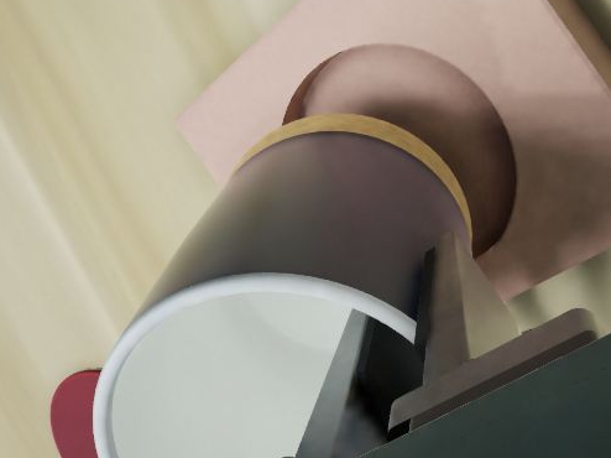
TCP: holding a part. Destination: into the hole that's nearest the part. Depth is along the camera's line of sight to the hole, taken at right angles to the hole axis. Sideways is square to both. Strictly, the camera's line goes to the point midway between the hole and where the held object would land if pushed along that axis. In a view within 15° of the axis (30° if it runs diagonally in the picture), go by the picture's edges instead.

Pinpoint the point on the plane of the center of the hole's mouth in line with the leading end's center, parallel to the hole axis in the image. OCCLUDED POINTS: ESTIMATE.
(365, 215)

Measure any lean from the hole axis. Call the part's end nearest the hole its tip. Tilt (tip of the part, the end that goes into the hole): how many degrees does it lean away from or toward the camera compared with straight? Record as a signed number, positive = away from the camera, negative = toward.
13°

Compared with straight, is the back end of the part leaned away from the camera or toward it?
Toward the camera

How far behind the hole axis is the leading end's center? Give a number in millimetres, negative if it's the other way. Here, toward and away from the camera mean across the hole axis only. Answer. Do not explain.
17.4

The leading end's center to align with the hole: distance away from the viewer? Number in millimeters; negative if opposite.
-17.4

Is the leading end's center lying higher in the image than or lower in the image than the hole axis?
lower

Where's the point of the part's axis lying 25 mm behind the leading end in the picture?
(332, 273)

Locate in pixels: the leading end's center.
(342, 235)

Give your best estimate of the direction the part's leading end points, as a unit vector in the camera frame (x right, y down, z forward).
[0.14, -0.40, 0.90]

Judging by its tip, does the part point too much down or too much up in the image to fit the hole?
up

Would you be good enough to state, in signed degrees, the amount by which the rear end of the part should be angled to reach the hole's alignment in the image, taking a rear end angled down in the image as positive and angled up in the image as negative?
-14°

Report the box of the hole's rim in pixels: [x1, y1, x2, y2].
[279, 43, 515, 286]

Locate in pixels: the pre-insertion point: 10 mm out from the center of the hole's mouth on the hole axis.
(377, 181)
